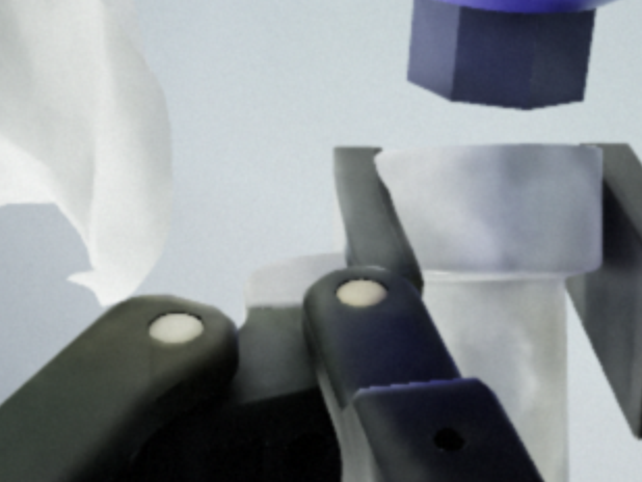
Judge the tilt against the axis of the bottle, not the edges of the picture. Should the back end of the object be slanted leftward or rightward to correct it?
It should be slanted leftward.
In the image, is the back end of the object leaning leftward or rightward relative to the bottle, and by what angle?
Rightward, 8°
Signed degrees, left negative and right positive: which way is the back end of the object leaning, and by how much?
+8°
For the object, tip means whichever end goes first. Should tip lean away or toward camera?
toward
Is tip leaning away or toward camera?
away
